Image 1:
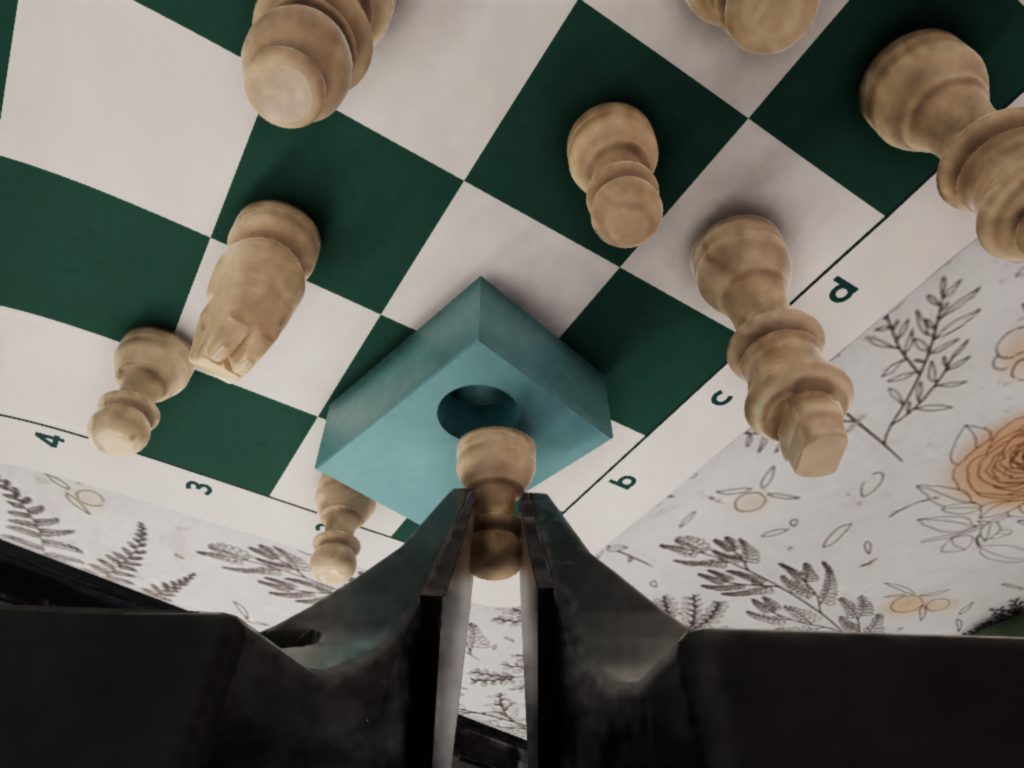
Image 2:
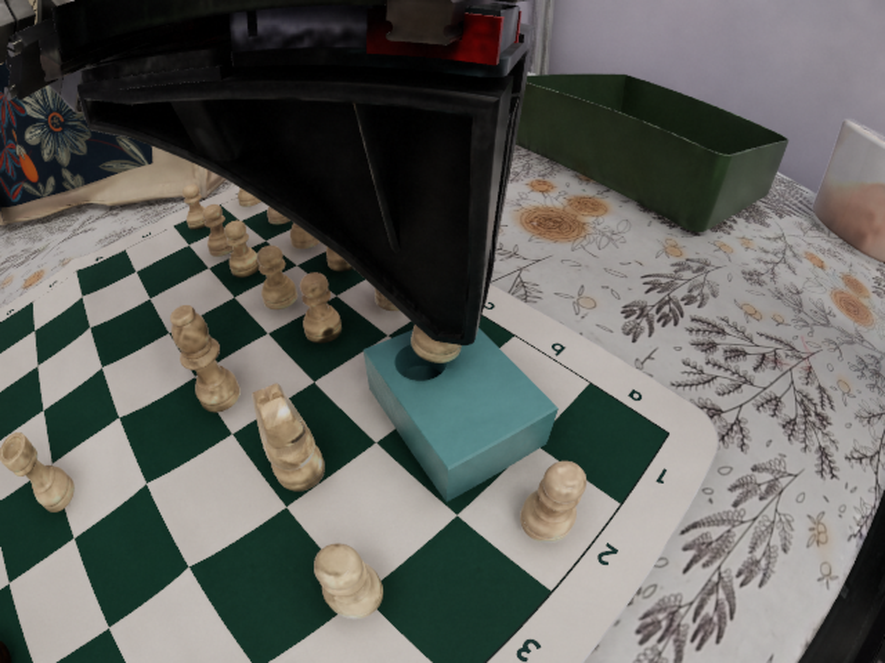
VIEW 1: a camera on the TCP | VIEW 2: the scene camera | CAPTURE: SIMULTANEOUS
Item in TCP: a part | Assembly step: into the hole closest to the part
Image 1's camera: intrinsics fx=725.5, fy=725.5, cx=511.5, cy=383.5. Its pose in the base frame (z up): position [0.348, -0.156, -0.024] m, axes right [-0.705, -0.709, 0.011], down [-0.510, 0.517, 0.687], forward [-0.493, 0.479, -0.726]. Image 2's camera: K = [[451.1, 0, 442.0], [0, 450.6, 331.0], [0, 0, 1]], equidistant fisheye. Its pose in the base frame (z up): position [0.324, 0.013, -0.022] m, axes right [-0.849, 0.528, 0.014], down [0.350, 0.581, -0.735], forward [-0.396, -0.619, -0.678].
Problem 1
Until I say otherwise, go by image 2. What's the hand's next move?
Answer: Tilt the part's back end 9 deg left and 4 deg farther from the camera, pivoting on its leading end. Move the part 5.0 mm left and 2.5 mm closer to the camera. Then push it straight in.
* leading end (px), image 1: (496, 447)
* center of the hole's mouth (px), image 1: (478, 414)
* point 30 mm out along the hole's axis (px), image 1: (474, 535)
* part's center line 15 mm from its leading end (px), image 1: (494, 512)
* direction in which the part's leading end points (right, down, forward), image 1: [0.01, -0.80, 0.60]
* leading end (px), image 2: (436, 344)
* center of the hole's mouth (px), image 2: (420, 361)
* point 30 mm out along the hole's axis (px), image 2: (418, 287)
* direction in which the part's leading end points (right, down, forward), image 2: [-0.17, 0.68, 0.71]
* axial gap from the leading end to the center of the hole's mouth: 5.3 mm
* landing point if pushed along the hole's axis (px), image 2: (435, 355)
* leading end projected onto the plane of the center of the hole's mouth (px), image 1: (496, 428)
